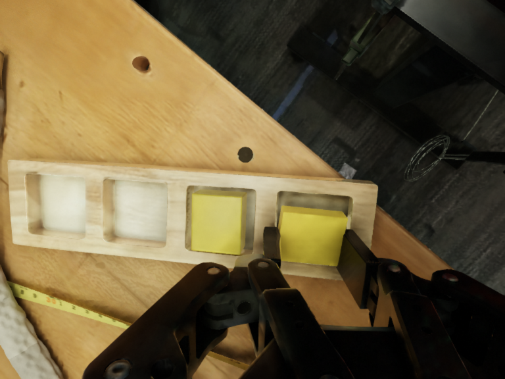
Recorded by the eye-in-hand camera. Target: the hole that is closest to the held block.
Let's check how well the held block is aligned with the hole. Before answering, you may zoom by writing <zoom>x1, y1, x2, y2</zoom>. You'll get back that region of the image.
<zoom>230, 170, 370, 310</zoom>
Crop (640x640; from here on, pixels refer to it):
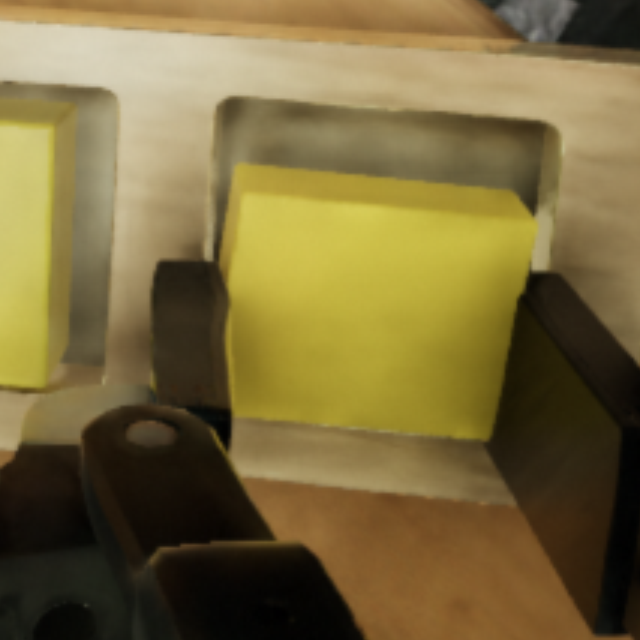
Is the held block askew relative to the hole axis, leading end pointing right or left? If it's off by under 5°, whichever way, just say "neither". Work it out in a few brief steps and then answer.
Leading end at (354, 282)
10 mm back along its center line: (369, 318)
If it were straight, that would be at (356, 306)
The difference has a component of 13.8 px right
At about 9.44 px/mm, that's 13.8 / 9.44 = 1.5 mm
Its tail end leans asin(1.5 / 10) = 9° that way, so its leading end points left
=> Left
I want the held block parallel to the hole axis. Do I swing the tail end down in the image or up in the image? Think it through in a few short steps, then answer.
Leading end at (354, 282)
10 mm back along its center line: (369, 318)
If it were straight, that would be at (356, 306)
The difference has a component of 12.0 px down in the image
At about 9.02 px/mm, that's 12.0 / 9.02 = 1.3 mm
Its tail end leans asin(1.3 / 10) = 7° that way, so its leading end points up in the image
=> Up
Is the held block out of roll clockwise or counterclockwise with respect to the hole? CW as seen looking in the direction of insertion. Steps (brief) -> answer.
Across its leading end, its midline runs from (214, 268) to (493, 296)
Matched to the hole, that would run from (214, 275) to (494, 288)
So it's rolled about 3° clockwise
=> Clockwise
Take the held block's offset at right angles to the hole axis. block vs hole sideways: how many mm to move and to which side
2.1 mm, right
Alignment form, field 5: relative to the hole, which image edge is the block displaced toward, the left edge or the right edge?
Left edge
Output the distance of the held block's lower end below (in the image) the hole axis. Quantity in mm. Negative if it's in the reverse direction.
0.5
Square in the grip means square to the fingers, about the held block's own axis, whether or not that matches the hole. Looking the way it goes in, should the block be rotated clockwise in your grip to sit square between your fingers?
No
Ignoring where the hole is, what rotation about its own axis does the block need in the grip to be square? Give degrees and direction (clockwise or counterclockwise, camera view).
4° counterclockwise
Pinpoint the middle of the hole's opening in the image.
(372, 270)
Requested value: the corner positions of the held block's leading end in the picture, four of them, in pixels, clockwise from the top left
(229, 160), (513, 189), (474, 398), (200, 372)
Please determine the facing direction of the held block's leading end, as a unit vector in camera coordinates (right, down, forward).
[0.00, -0.27, 0.96]
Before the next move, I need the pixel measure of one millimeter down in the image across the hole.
8.4
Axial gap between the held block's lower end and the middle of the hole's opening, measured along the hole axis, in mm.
Unclear when looking along the axis: probably 0 to 8 mm. A side view would settle it.
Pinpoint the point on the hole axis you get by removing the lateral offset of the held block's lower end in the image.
(373, 278)
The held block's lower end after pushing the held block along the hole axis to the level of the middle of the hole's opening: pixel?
(353, 273)
